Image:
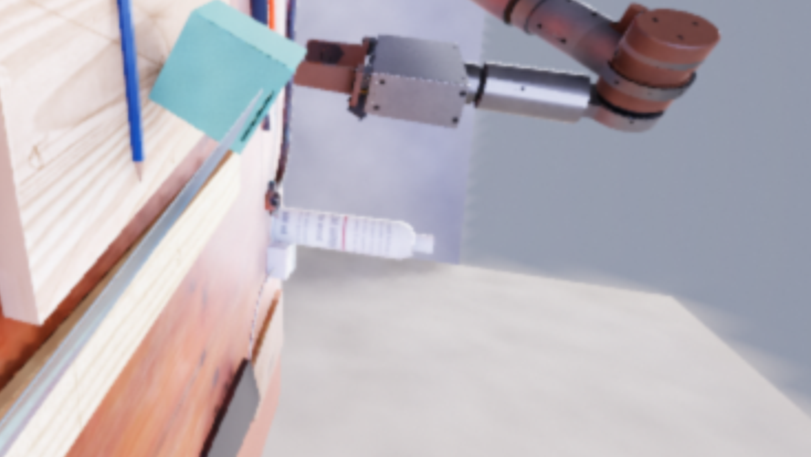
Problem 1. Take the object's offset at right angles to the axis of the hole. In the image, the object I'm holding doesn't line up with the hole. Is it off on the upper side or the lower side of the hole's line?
upper

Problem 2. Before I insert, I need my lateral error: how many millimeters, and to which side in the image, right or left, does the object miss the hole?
3.9 mm, left

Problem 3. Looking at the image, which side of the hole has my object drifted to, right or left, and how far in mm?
Left, 3.9 mm
